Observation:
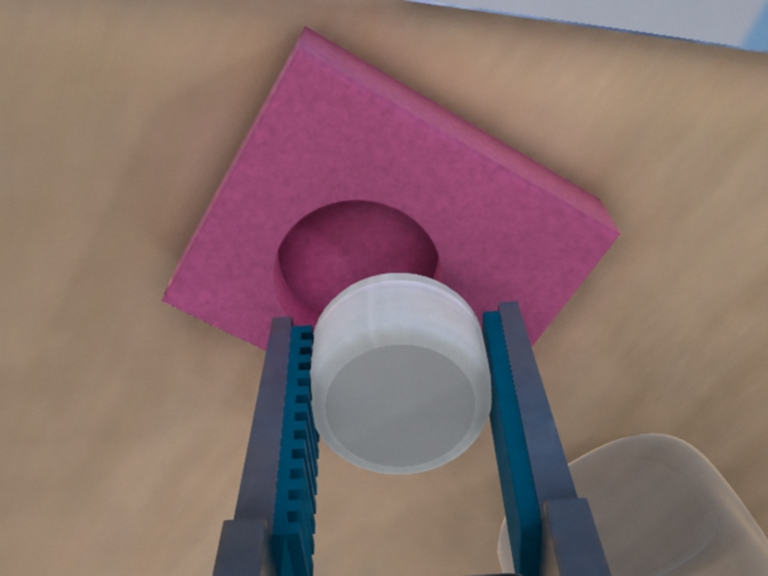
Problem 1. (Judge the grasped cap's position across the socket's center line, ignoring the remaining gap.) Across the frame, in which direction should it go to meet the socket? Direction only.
left
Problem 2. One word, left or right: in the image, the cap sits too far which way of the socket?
right
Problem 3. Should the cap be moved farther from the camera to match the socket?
No
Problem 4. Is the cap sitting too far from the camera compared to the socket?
Yes
